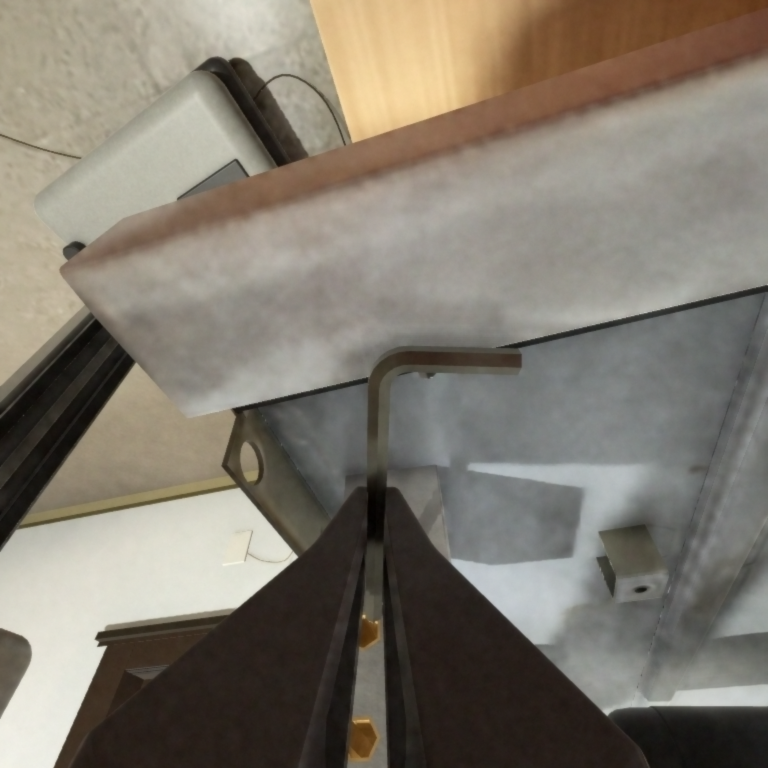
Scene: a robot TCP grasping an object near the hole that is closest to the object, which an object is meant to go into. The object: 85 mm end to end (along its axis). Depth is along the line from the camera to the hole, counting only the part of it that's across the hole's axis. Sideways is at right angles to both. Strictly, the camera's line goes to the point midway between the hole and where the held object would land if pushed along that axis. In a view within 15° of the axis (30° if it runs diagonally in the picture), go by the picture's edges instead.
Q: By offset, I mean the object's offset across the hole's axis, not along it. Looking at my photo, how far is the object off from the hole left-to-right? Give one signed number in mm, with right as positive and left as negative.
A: +4.6 mm

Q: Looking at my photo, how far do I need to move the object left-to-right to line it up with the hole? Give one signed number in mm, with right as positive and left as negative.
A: -4.6 mm

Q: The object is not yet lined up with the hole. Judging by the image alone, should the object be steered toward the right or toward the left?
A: Toward the left

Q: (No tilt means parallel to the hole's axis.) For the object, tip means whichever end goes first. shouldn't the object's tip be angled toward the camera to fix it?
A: no

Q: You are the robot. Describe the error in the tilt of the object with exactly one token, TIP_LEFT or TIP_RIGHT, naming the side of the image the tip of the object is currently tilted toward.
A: TIP_LEFT

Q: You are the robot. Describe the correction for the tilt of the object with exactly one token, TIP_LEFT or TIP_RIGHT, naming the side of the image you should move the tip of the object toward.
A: TIP_RIGHT

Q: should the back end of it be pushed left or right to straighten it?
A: left

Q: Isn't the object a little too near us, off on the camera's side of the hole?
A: No

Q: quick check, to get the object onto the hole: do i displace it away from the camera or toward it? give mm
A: toward the camera, 2.2 mm
